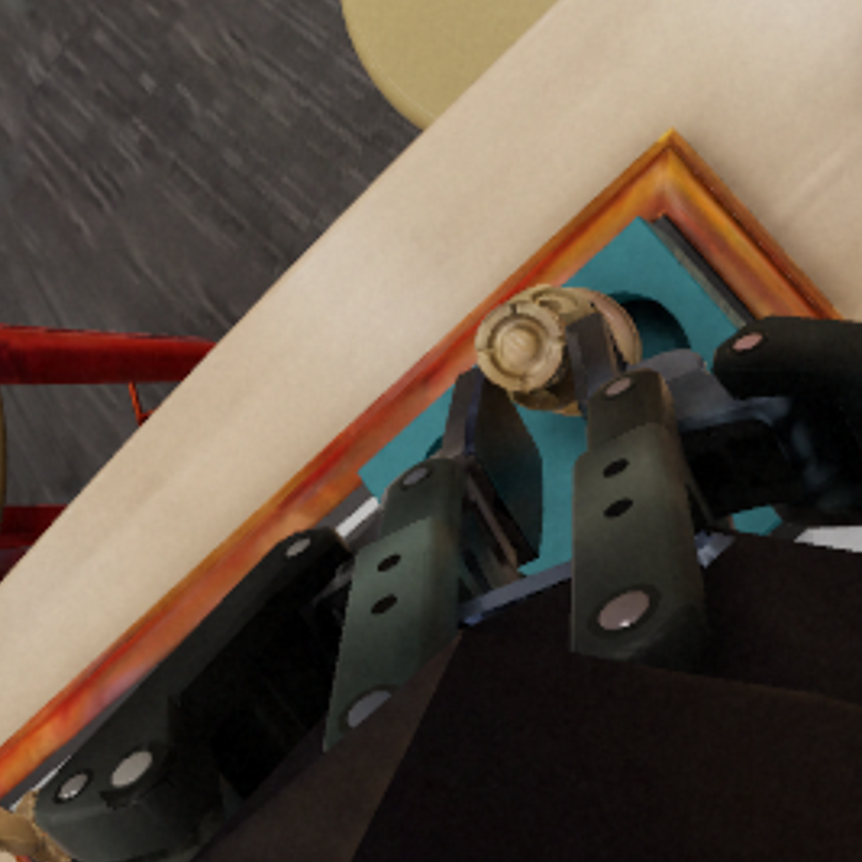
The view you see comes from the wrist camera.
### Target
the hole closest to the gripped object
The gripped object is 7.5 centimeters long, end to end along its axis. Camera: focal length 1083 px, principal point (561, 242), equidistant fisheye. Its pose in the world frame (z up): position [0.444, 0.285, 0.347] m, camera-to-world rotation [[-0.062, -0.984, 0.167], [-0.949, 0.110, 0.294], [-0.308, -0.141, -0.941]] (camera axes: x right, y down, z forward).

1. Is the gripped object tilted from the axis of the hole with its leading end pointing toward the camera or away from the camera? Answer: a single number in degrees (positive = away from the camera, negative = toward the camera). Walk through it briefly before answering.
If it were straight, the gripped object would be seen about 17° from end-on
It's seen about 8° from end-on
Its back end leans 17 - 8 = 9° toward the camera, so its leading end points away from the camera
Answer: 9

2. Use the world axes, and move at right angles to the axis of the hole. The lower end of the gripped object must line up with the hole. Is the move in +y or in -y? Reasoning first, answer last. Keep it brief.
Move down in the image ≈ 0.3 mm, along [-0.98, 0.22, 0.00]
Move away from the camera ≈ -9.4 mm, along [0.22, 0.98, 0.00]
y: 0.3 × 0.22 + -9.4 × 0.98 = -9.1 mm
Answer: -y

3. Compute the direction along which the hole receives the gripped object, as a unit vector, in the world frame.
[0.00, 0.00, -1.00]

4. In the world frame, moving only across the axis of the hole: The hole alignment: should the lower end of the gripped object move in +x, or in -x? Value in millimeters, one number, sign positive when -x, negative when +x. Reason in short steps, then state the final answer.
Move down in the image ≈ 0.3 mm, along [-0.98, 0.22, 0.00]
Move away from the camera ≈ -9.4 mm, along [0.22, 0.98, 0.00]
x: 0.3 × -0.98 + -9.4 × 0.22 = -2.4 mm
Answer: 2.4

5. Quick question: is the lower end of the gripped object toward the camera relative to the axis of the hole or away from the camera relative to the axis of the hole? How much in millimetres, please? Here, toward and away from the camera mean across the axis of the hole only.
9.4 mm away

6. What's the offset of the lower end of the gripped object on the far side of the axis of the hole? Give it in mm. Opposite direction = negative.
9.4

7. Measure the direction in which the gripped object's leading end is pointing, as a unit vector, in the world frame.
[0.03, 0.16, -0.99]

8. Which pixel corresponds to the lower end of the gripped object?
(578, 351)

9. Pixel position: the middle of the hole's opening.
(624, 359)

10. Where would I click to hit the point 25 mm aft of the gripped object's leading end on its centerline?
(562, 349)

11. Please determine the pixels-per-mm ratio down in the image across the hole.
4.2

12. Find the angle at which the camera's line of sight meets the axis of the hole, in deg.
15

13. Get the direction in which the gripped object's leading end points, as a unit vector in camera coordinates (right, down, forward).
[0.15, 0.12, 0.98]

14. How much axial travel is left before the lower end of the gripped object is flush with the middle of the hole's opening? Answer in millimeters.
Unclear from nearly end-on: probably 0 to 25 mm. A look from the side would settle it.

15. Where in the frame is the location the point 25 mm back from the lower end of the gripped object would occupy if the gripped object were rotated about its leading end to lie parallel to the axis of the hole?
(543, 346)

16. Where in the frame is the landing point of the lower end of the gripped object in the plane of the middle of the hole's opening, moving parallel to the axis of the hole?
(587, 353)

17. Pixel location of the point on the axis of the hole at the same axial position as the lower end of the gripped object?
(616, 358)
